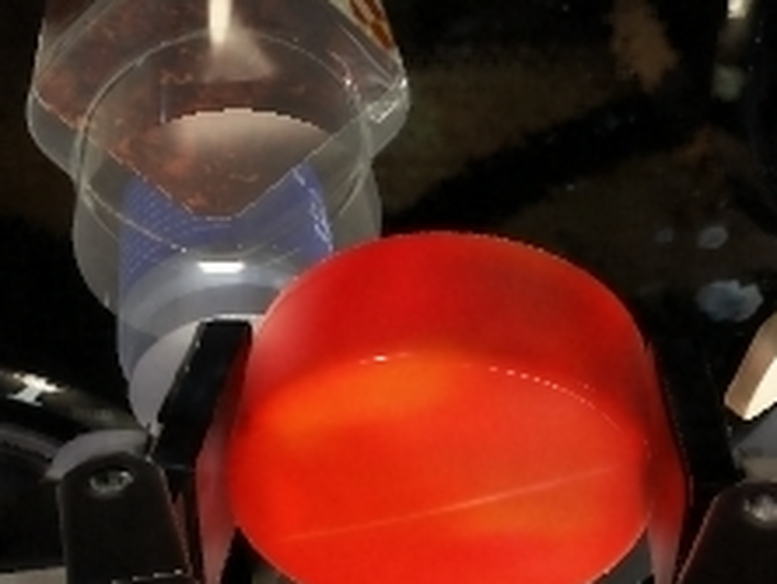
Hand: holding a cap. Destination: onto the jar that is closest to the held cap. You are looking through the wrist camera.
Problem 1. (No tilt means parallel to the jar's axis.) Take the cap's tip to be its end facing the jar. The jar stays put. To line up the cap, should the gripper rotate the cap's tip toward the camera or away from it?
Rotate the tip 6° toward the camera.
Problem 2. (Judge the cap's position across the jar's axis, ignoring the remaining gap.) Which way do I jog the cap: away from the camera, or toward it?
toward
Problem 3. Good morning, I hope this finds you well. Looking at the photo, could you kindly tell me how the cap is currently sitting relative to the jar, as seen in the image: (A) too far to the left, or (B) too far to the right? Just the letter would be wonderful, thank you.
B
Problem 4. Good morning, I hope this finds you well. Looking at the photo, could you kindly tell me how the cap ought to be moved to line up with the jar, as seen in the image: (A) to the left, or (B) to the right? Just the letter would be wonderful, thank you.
A
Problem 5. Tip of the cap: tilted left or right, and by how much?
Right by 14°
